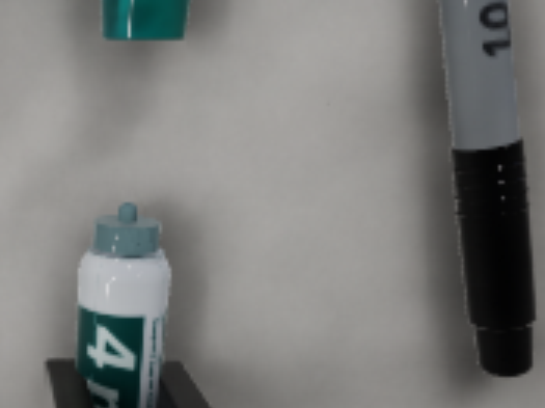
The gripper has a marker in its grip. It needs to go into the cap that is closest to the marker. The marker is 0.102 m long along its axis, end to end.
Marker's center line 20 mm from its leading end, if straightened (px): [122, 301]
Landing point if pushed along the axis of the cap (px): [138, 39]
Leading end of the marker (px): [128, 201]
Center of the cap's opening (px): [143, 39]
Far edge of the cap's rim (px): [142, 39]
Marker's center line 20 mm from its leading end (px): [122, 302]
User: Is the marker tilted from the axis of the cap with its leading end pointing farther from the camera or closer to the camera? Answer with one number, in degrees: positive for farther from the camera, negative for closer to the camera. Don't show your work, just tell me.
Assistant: +1
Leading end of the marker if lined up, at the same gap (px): [133, 200]
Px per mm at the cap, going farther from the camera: 0.0
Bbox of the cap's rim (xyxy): [106, 39, 180, 39]
